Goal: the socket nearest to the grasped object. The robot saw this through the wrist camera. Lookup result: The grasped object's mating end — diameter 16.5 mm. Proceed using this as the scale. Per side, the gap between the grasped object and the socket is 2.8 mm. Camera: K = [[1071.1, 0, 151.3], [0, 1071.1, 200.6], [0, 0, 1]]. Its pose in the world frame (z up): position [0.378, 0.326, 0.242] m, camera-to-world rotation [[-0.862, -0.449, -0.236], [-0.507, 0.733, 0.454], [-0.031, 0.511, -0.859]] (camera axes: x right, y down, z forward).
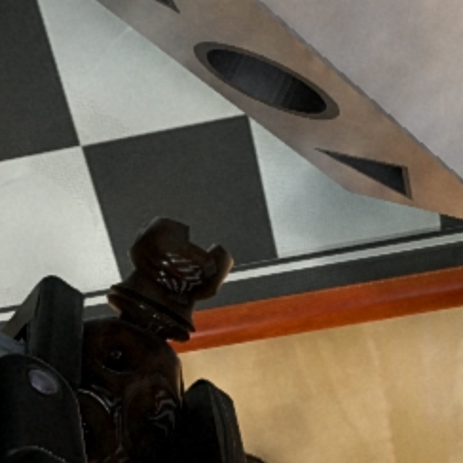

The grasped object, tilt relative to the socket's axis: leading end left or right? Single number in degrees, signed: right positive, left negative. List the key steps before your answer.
Leading end at (190, 239)
30 mm back along its center line: (106, 402)
If it were straight, that would be at (111, 405)
The difference has a component of 5.2 px left
At about 6.25 px/mm, that's 5.2 / 6.25 = 0.8 mm
Its tail end leans asin(0.8 / 30) = 2° that way, so its leading end points right
Answer: 2
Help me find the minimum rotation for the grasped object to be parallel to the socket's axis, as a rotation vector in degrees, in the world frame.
[-8, -2, 3]
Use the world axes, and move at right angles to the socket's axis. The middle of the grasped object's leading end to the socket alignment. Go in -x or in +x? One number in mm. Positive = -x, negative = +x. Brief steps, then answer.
Move right ≈ 0.1 mm, along [-0.96, -0.17, 0.23]
Move away from the camera ≈ -0.5 mm, along [-0.29, 0.56, -0.78]
x: 0.1 × -0.96 + -0.5 × -0.29 = 0.0 mm
Answer: 0.0
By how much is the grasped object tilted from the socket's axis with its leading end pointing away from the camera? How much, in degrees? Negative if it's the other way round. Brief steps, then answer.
If it were straight, the grasped object would be seen about 84° from end-on
It's seen about 75° from end-on
Its tail end leans 84 - 75 = 9° towards the camera, so its leading end points away from the camera
Answer: 9
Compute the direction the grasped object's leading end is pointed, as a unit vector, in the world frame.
[-0.07, -0.72, -0.69]
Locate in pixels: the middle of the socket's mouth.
(265, 82)
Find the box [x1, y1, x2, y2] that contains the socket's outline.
[206, 49, 326, 113]
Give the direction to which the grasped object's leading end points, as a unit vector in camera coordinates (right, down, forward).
[0.45, -0.85, 0.28]
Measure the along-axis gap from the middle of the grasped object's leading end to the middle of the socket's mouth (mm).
29.5
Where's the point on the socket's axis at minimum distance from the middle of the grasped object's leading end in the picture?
(191, 239)
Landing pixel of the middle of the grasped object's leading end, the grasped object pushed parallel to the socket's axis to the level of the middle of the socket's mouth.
(264, 82)
